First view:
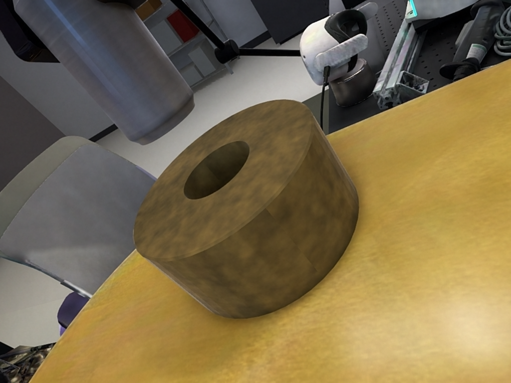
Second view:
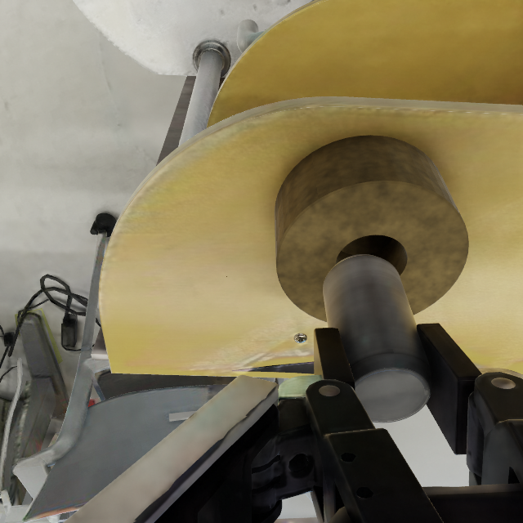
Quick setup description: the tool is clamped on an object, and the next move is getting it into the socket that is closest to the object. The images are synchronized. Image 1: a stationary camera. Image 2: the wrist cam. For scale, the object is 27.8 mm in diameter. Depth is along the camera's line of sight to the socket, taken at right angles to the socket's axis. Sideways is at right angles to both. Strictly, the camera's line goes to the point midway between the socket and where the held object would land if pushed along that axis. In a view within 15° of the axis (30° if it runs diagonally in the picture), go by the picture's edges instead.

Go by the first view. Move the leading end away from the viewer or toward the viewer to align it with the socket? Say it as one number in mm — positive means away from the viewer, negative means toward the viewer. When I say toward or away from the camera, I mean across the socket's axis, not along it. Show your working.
The first view: leading end at (167,123), socket at (215,168)
The second view: leading end at (359,280), socket at (371,263)
Let g be the gap along the axis, d the offset away from the first view's camera, and s the offset to the right in the first view
s ≈ -2.4 mm
In the first view it looks 22.9 mm out along the axis: 0.91 g + 0.41 d = 22.9
In the second view it looks 5.3 mm out along the axis: 0.67 g - 0.72 d - 0.2 s = 5.3
Solving: g = 19.9 mm, d = 11.8 mm
Final answer: -11.8
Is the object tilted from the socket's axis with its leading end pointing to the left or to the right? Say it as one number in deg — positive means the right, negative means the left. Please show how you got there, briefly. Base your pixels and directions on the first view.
Leading end at (167,123)
30 mm back along its center line: (107,47)
If it were straight, that would be at (103,50)
The difference has a component of 4.2 px to the right
At about 3.2 px/mm, that's 4.2 / 3.2 = 1.3 mm
Its tail end leans asin(1.3 / 30) = 2° that way, so its leading end points to the left
Final answer: -2
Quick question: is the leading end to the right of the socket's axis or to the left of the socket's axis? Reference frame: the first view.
left
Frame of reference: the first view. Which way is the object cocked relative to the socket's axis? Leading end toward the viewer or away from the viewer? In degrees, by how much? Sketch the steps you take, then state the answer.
If it were straight, the object would be seen about 76° from end-on
It's seen about 80° from end-on
Its tail end leans 80 - 76 = 4° away from the viewer, so its leading end points toward the viewer
Final answer: toward, 4°
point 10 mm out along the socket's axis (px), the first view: (198,148)
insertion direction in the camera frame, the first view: [0.54, 0.66, 0.52]
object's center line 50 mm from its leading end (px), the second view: (385,386)
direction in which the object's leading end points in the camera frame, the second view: [0.00, -0.58, 0.81]
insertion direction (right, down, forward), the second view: [0.00, -0.65, 0.76]
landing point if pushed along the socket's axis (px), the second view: (352,246)
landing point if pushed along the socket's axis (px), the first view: (202,163)
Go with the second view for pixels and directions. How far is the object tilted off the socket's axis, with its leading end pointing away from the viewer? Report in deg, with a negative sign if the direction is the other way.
5
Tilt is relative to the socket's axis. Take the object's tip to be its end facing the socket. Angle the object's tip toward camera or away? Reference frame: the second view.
toward
